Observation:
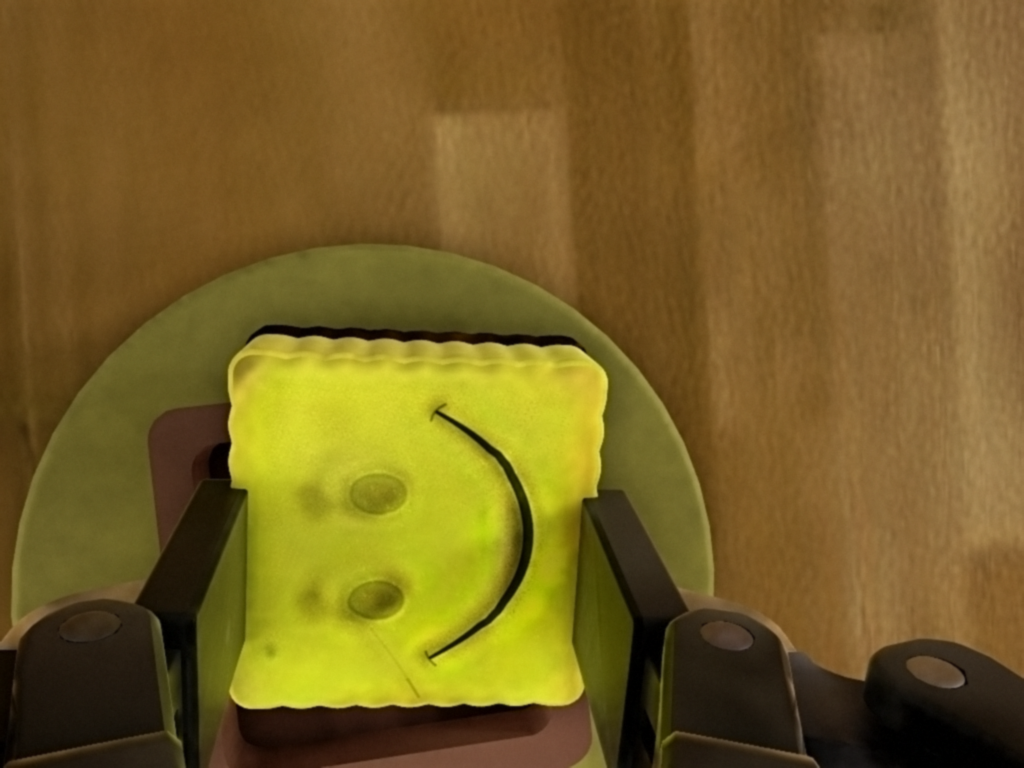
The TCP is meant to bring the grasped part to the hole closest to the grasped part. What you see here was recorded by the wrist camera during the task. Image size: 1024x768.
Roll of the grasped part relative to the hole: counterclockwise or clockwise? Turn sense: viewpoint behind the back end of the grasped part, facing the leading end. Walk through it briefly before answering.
Across its leading end, its midline runs from [248, 489] to [575, 495]
Matched to the hole, that would run from [249, 512] to [575, 473]
So it's rolled about 8° clockwise
So: clockwise
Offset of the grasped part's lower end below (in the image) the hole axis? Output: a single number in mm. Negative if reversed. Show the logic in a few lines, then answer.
Leading end at [415, 492], hole at [376, 592]
Gap along the axis ≈ 7.2 mm
Pushed straight in, it lands at [415, 487]
Its miss has a component of 104.9 px toward the top of the picture
Scale that way ≈ 6.03 px/mm
Offset = 104.9 / 6.03 = 17.4 mm
So: -17.4
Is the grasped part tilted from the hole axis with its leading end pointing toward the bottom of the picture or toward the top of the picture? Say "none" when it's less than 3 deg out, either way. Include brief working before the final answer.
Leading end at [415, 492]
20 mm back along its center line: [417, 536]
If it were straight, that would be at [415, 510]
The difference has a component of 26.8 px toward the bottom of the picture
At about 7.29 px/mm, that's 26.8 / 7.29 = 3.7 mm
Its back end leans asin(3.7 / 20) = 11° that way, so its leading end points toward the top of the picture
So: up
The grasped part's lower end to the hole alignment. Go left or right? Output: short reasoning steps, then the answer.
Leading end at [415, 492], hole at [376, 592]
Gap along the axis ≈ 7.2 mm
Pushed straight in, it lands at [415, 487]
Its miss has a component of 39.1 px right
Scale that way ≈ 6.09 px/mm
Offset = 39.1 / 6.09 = 6.4 mm
So: left
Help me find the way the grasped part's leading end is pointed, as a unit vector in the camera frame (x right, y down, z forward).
[-0.11, -0.19, 0.97]
